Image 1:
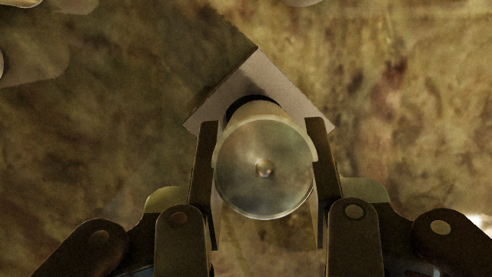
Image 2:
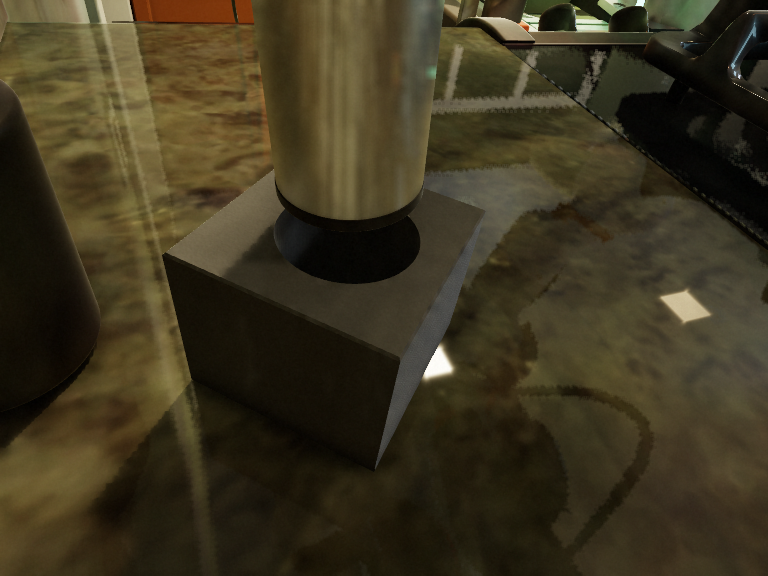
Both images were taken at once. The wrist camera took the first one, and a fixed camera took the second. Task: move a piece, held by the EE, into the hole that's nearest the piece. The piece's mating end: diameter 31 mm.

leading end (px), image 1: (260, 132)
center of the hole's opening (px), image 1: (255, 127)
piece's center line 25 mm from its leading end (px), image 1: (260, 140)
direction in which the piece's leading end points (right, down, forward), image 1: [0.02, -0.14, 0.99]
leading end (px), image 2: (350, 184)
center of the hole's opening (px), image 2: (348, 233)
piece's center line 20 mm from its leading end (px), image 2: (349, 94)
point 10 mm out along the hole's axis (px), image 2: (351, 195)
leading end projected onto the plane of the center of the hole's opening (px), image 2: (346, 227)
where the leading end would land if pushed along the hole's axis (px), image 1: (259, 127)
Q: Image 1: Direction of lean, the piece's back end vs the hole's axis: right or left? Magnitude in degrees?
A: 0.9° left
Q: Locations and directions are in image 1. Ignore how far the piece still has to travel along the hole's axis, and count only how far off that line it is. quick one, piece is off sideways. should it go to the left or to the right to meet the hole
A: to the left
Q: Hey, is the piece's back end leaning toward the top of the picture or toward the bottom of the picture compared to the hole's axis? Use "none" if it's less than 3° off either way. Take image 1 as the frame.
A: up
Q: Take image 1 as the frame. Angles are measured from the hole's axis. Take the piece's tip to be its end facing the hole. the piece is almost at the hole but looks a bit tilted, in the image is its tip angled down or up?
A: its tip is angled down.
